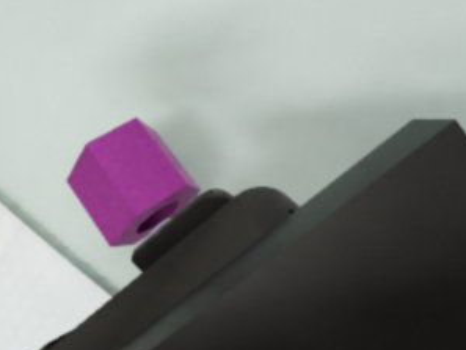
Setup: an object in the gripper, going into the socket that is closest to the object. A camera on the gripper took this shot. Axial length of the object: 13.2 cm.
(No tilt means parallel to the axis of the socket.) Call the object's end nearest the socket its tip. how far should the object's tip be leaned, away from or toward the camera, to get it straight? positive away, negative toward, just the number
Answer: -7°

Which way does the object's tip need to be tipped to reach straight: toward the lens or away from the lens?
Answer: Toward the lens, by 7°.

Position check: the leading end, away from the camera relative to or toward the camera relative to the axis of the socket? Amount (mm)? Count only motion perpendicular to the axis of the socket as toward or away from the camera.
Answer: Hard to tell from this view: probably between 6.0 mm toward and 6.0 mm away. A closer look or another angle would help.
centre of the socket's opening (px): (157, 217)
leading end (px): (162, 225)
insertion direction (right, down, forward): [-0.57, -0.79, 0.24]
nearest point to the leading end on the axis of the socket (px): (163, 225)
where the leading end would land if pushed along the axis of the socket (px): (157, 218)
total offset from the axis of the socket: 0.4 mm
